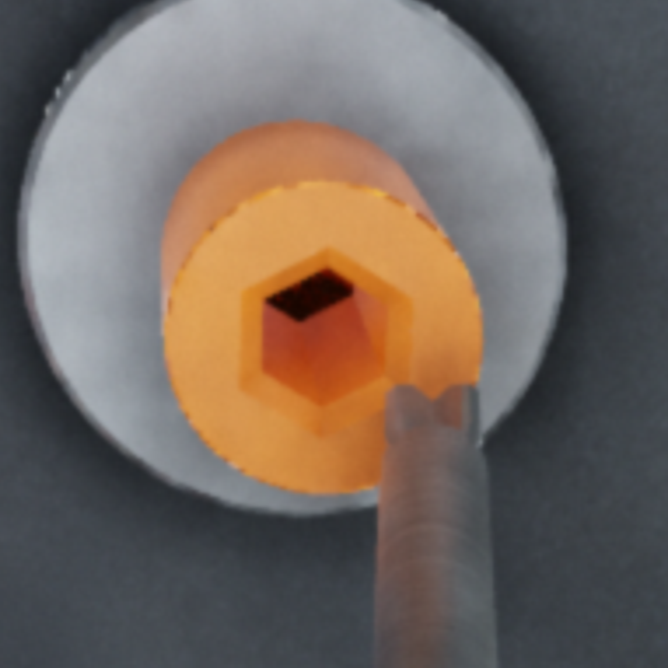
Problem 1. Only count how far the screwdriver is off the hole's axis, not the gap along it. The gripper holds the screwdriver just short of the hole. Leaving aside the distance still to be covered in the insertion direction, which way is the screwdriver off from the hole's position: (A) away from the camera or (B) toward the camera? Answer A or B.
A
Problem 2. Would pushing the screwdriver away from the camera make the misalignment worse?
Yes
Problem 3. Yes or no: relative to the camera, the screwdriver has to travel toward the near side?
Yes
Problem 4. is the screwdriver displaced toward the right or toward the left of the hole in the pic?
toward the right
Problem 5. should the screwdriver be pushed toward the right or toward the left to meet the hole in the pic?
toward the left
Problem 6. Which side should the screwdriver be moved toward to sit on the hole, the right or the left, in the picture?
left
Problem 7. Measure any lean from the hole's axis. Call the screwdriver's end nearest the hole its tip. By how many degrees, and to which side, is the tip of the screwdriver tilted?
11° to the right
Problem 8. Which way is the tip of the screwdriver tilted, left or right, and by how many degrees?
Right, 11 degrees
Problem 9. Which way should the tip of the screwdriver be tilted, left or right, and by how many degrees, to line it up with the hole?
Left, 11 degrees
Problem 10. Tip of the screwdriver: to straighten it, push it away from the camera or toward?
Away
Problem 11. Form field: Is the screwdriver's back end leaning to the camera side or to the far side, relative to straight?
The back end leans 8° to the far side.
